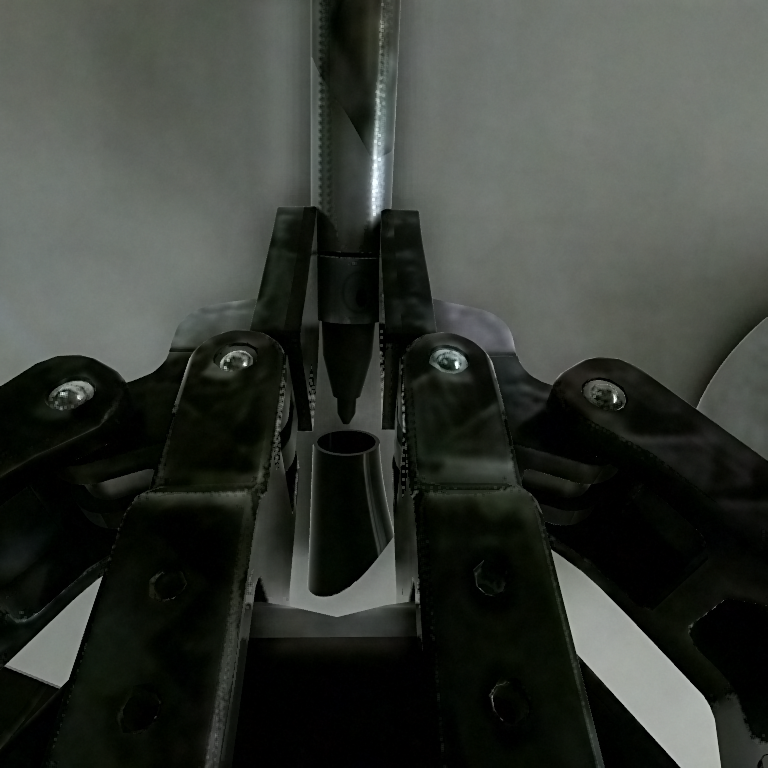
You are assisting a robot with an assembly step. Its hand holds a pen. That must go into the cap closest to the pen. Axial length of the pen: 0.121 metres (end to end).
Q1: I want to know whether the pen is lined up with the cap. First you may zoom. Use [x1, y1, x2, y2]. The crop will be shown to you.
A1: [230, 300, 500, 570]
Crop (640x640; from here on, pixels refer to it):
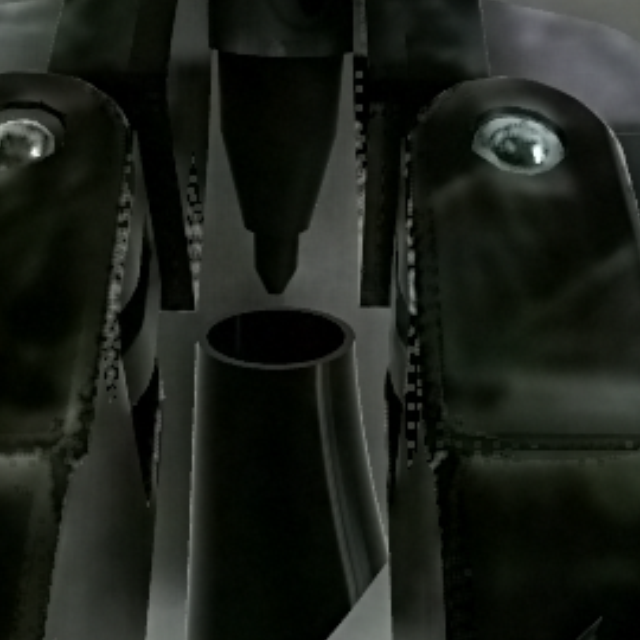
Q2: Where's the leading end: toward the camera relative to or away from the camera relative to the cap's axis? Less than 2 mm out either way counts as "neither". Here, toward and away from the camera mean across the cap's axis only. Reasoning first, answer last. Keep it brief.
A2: Leading end at (275, 294), cap at (276, 336)
Gap along the axis ≈ 7.3 mm
Pushed straight in, it lands at (274, 367)
Its miss has a component of 31.6 px toward the camera
Scale that way ≈ 4.23 px/mm
Offset = 31.6 / 4.23 = 7.5 mm
Answer: Toward
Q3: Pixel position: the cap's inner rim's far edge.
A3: (276, 310)
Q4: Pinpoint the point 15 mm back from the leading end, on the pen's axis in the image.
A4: (279, 136)
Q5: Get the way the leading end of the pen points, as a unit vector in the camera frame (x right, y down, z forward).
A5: [-0.04, 0.95, 0.31]
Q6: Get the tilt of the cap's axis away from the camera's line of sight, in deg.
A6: 67
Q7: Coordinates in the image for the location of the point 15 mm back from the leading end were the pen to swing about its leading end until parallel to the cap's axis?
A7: (276, 135)
